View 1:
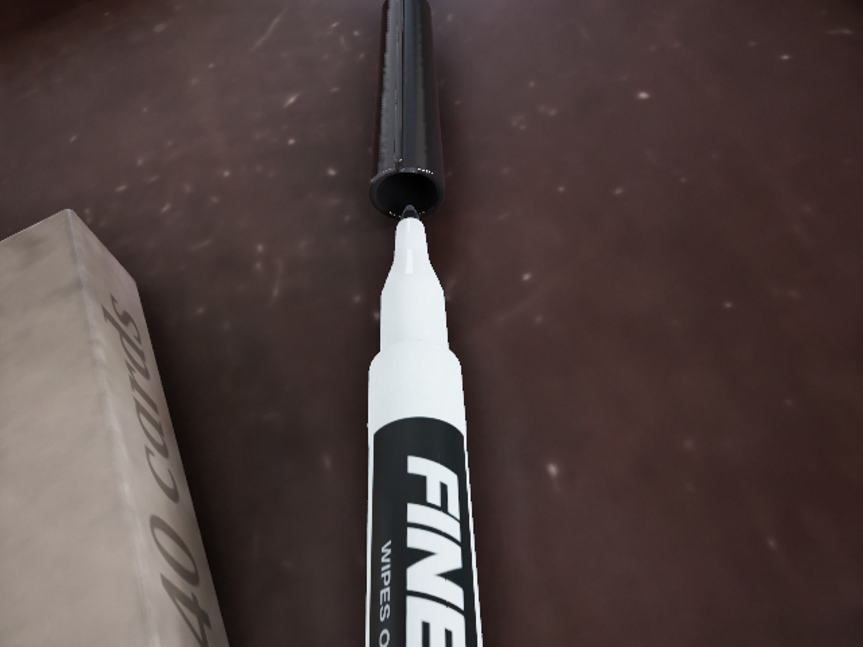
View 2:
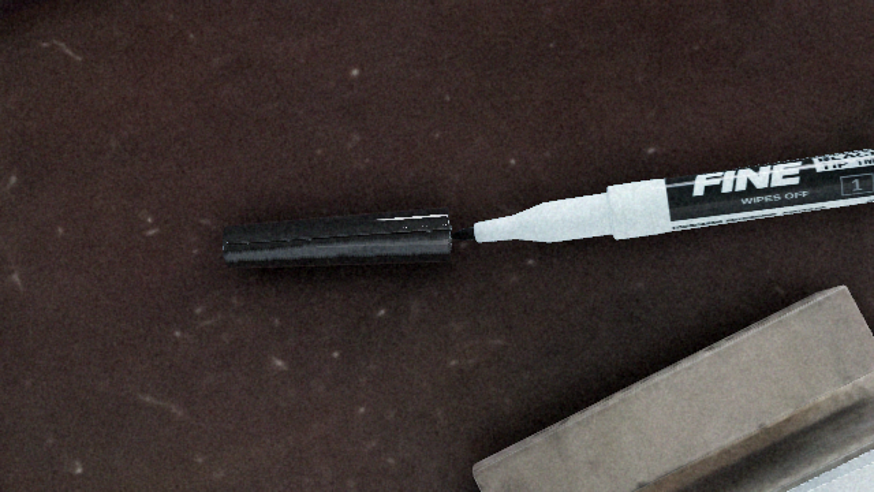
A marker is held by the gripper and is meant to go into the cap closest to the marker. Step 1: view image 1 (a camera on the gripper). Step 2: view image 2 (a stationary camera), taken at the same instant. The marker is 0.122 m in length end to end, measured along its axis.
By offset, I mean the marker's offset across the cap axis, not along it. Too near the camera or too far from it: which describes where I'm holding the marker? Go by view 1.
Too far from it.
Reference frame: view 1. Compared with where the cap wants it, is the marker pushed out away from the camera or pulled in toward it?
Pushed out
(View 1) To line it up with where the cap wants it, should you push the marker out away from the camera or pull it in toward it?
Pull in
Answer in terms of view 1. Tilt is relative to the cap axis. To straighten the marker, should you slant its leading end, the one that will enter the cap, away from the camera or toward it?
toward
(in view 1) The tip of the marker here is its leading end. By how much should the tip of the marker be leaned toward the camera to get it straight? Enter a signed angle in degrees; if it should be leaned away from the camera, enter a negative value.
11°
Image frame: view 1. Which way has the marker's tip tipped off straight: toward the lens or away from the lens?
Away from the lens, by 11°.
